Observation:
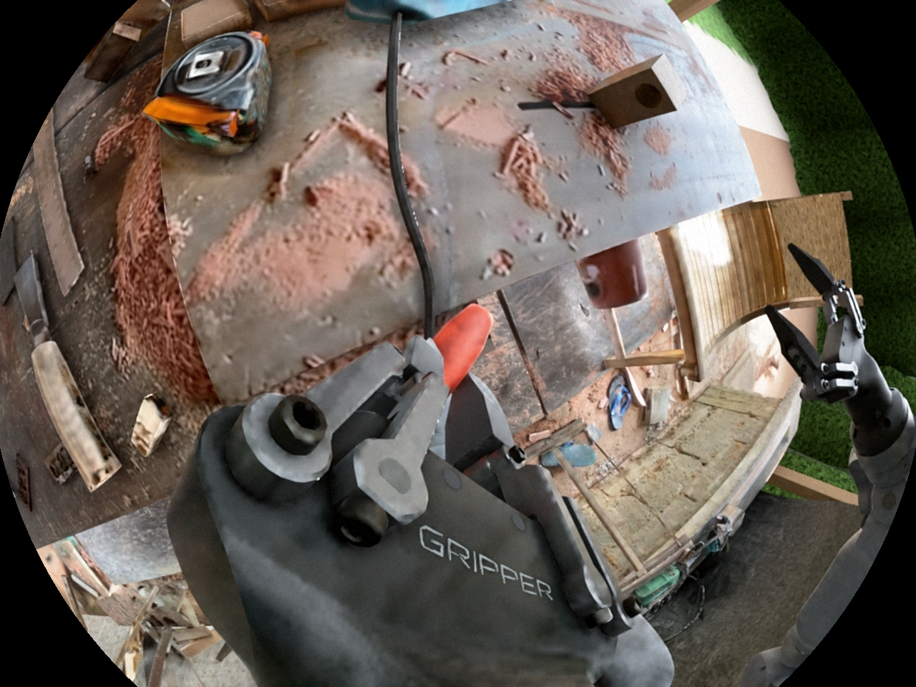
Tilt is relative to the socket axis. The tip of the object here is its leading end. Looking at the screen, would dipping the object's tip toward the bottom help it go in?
No
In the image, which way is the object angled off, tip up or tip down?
Tip down
